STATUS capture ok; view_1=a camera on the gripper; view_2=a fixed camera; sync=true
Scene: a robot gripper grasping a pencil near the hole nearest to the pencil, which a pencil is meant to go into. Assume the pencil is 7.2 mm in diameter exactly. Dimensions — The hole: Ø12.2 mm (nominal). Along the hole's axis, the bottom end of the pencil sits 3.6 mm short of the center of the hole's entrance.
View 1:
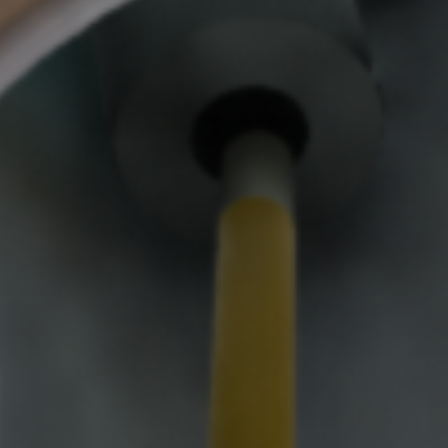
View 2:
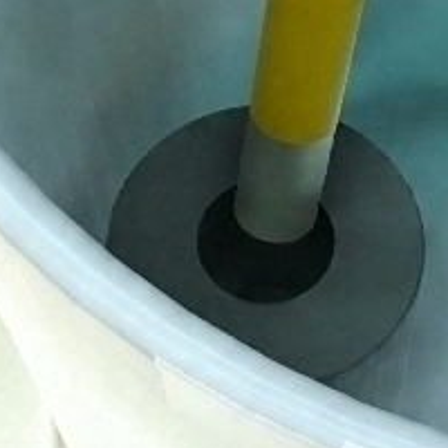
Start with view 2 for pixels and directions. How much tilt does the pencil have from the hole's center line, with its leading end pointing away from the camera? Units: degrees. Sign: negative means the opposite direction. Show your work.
If it were straight, the pencil would be seen about 27° from end-on
It's seen about 38° from end-on
Its back end leans 38 - 27 = 11° away from the camera, so its leading end points toward the camera
Answer: -11
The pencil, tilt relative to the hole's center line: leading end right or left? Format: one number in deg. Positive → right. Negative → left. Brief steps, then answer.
Leading end at (272, 223)
20 mm back along its center line: (302, 68)
If it were straight, that would be at (273, 107)
The difference has a component of 29.2 px right
At about 12.9 px/mm, that's 29.2 / 12.9 = 2.3 mm
Its back end leans asin(2.3 / 20) = 7° that way, so its leading end points left
Answer: -7
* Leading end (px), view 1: (258, 154)
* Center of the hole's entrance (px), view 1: (249, 137)
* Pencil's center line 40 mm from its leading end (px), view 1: (253, 376)
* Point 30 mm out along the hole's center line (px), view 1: (294, 334)
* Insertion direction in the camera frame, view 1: [-0.18, -0.77, 0.61]
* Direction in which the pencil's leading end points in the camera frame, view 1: [-0.03, -0.67, 0.74]
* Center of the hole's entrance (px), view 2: (266, 240)
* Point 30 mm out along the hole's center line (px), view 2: (265, 61)
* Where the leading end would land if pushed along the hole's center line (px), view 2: (272, 242)
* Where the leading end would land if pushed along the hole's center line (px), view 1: (253, 132)
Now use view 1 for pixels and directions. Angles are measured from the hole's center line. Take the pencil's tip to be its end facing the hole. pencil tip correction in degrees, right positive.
-7
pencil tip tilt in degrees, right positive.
7
